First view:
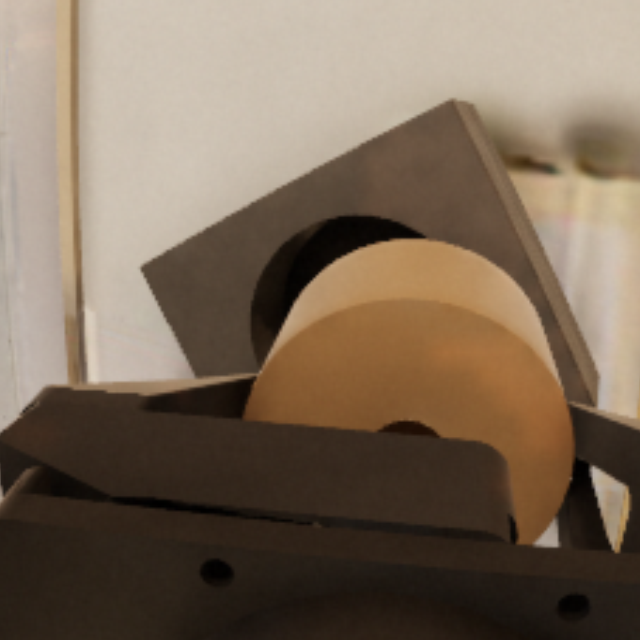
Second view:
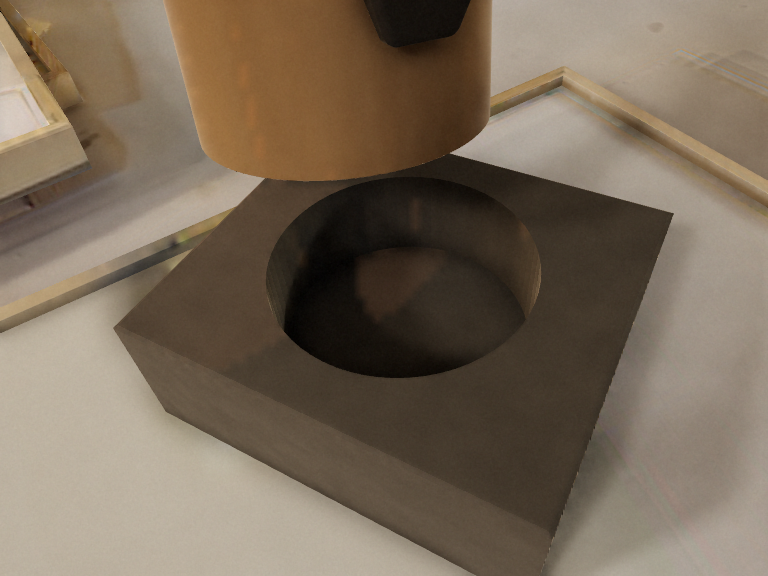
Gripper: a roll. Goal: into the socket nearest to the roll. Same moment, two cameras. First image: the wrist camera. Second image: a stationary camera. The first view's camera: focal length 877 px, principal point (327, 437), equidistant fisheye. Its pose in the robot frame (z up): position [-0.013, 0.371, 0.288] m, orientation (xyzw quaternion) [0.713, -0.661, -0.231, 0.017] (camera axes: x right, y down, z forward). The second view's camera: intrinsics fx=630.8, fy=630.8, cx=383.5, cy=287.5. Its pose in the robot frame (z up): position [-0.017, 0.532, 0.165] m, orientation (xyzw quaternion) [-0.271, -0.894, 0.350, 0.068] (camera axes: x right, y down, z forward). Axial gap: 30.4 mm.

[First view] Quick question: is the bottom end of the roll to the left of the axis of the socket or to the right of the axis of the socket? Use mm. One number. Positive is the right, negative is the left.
22.3
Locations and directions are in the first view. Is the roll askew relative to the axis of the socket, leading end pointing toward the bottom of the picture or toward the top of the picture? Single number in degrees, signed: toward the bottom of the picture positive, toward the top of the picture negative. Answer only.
-6
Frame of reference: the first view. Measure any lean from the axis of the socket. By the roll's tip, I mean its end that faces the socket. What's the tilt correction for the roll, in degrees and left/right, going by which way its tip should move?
11° right
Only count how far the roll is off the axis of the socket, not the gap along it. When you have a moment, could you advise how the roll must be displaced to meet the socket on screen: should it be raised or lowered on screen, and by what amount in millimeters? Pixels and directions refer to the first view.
Raised, 0.8 mm
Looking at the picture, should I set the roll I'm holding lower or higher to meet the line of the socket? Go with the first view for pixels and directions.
higher
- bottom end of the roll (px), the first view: (413, 370)
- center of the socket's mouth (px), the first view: (360, 333)
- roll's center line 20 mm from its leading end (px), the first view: (410, 402)
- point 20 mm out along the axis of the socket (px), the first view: (340, 350)
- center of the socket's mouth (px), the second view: (401, 263)
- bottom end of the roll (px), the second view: (345, 119)
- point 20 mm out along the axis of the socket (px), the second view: (397, 203)
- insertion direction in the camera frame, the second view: [0.07, 0.66, 0.75]
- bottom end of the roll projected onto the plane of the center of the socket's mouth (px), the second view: (358, 215)
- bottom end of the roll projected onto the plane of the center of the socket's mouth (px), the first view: (436, 342)
